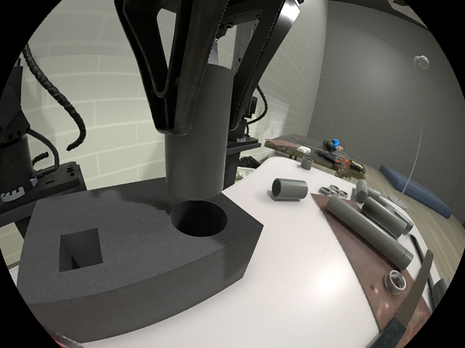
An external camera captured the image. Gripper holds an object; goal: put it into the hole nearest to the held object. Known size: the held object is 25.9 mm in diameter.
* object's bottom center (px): (194, 185)
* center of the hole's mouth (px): (198, 216)
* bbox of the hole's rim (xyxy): [169, 199, 227, 236]
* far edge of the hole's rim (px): (199, 200)
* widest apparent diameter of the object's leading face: 56 px
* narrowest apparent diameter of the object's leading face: 26 px
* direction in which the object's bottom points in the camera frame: [-0.10, 0.92, 0.38]
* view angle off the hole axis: 51°
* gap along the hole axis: 1.47 cm
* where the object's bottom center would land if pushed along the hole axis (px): (193, 211)
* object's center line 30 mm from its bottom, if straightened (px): (201, 119)
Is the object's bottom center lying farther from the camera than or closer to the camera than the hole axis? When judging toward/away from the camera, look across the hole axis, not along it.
farther
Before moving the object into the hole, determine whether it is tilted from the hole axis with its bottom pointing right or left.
right
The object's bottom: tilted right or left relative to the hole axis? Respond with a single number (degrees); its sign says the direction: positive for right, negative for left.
4
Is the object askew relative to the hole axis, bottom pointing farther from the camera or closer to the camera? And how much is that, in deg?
closer, 2°
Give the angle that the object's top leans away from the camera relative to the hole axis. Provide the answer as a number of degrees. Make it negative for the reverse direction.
2
